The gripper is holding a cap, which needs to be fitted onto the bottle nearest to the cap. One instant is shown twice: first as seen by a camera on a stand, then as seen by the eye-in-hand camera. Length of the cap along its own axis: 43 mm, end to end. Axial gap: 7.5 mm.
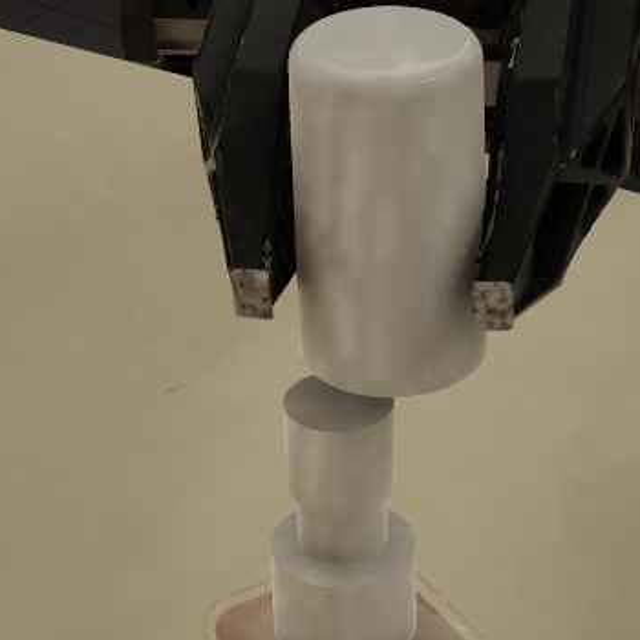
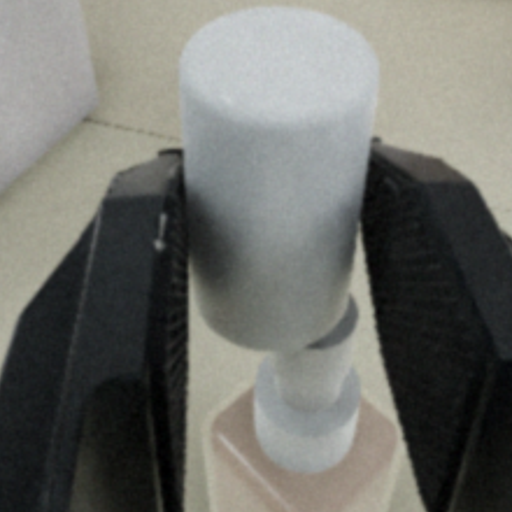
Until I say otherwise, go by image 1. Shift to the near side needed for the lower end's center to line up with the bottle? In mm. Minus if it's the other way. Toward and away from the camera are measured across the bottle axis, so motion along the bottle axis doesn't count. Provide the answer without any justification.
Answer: 0
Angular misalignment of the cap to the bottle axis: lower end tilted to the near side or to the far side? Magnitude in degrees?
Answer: 0 deg
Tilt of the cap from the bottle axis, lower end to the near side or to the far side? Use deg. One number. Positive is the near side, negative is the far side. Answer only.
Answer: 0
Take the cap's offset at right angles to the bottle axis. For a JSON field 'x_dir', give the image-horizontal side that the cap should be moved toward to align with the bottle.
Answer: left
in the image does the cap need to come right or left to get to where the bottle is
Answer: left
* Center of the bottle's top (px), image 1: (338, 395)
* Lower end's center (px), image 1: (394, 347)
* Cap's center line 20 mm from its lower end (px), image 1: (390, 209)
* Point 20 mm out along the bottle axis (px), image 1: (334, 261)
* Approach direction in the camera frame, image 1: [0.00, 0.82, 0.57]
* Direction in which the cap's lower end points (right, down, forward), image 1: [0.02, 0.83, 0.56]
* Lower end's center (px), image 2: (270, 285)
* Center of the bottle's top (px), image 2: (314, 307)
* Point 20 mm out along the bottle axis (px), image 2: (321, 222)
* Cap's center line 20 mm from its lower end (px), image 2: (274, 192)
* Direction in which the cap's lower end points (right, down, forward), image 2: [-0.02, 0.75, 0.66]
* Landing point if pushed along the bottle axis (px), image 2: (269, 314)
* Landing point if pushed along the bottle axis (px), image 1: (395, 395)
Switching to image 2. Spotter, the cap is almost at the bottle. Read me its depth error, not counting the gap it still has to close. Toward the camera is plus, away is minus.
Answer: +2 mm
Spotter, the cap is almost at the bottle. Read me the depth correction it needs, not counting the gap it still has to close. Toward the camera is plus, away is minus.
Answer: -2 mm
